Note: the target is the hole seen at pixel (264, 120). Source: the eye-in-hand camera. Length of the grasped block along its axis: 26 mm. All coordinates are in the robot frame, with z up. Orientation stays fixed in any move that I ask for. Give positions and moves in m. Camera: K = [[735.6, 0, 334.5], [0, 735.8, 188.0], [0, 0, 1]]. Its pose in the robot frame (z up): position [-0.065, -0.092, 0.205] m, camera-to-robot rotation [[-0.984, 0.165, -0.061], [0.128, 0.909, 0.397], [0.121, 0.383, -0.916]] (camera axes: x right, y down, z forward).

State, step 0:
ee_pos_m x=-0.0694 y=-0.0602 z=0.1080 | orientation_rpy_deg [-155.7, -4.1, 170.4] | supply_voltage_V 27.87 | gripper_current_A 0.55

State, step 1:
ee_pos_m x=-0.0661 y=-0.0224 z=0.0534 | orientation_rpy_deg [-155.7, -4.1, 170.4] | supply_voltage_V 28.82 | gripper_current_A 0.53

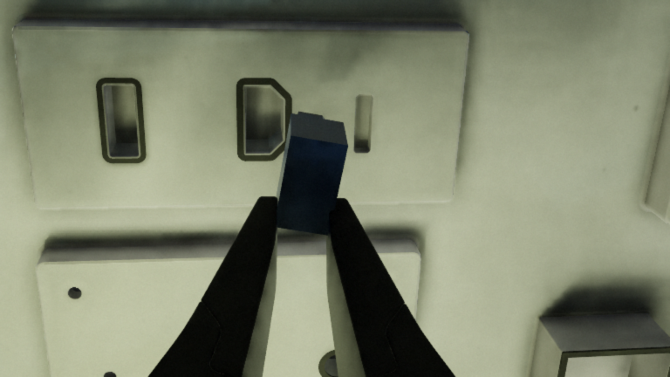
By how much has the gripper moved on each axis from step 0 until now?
x=0.0033 y=0.0378 z=-0.0546

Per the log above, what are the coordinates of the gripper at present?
x=-0.0661 y=-0.0224 z=0.0534

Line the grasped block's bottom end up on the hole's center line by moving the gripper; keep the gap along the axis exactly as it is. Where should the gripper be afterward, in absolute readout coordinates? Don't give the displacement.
x=-0.0563 y=-0.0242 z=0.0534
